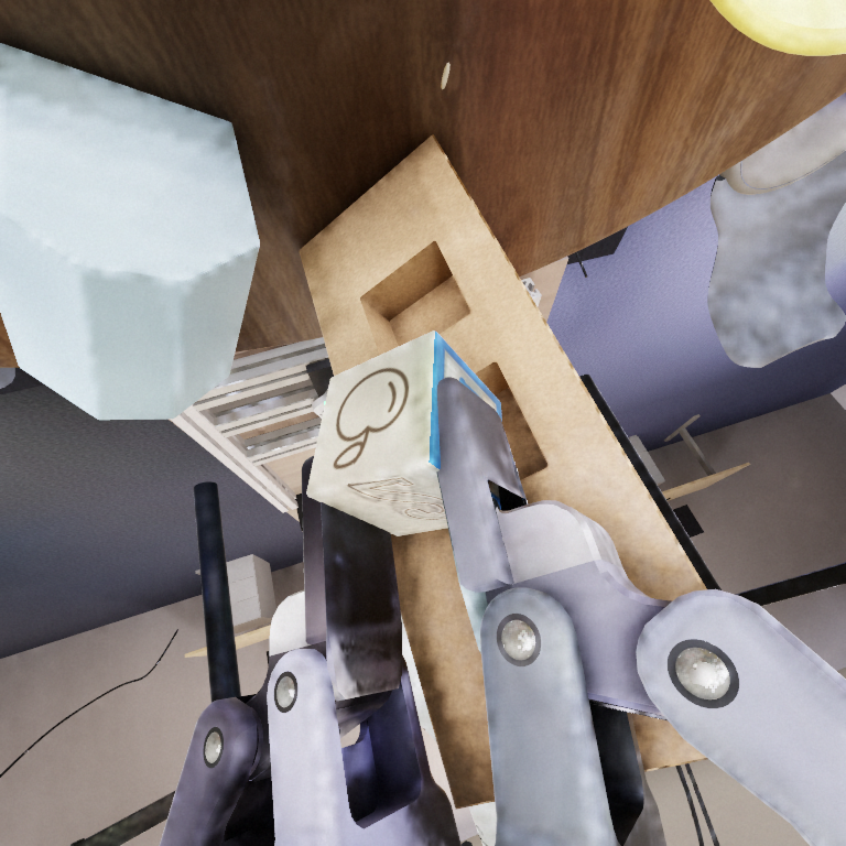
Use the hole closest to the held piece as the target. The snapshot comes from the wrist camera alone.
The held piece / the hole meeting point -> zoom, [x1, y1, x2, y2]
[260, 270, 700, 710]
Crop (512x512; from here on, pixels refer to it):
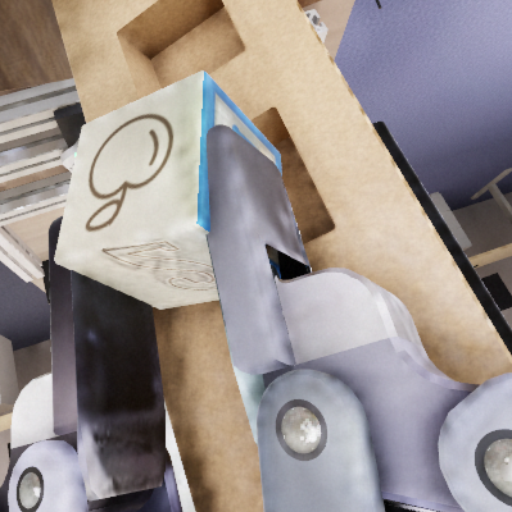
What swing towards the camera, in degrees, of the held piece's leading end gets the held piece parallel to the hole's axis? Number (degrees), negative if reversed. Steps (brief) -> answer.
If it were straight, the held piece would be seen about 28° from end-on
It's seen about 40° from end-on
Its tail end leans 40 - 28 = 12° away from the camera, so its leading end points towards the camera
Final answer: -12
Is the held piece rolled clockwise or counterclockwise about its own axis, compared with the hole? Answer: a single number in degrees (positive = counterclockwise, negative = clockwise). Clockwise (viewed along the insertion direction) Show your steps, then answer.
Across its leading end, its midline runs from (219, 301) to (221, 172)
Matched to the hole, that would run from (237, 295) to (207, 179)
So it's rolled about 15° clockwise
Final answer: -15
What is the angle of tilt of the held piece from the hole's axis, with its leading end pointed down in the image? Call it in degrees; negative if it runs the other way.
10
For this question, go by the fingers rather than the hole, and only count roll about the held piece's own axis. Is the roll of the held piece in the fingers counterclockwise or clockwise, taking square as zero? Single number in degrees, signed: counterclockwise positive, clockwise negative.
-10
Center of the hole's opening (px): (241, 197)
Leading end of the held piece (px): (221, 231)
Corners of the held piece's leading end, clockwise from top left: (169, 189), (282, 153), (290, 289), (159, 311)
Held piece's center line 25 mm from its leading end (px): (145, 177)
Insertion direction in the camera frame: [0.49, 0.25, 0.83]
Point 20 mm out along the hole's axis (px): (198, 174)
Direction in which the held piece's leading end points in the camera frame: [0.57, 0.46, 0.68]
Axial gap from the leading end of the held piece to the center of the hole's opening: 5.8 mm
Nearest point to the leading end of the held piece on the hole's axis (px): (230, 191)
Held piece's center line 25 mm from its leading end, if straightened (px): (155, 208)
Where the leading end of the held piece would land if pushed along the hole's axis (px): (232, 235)
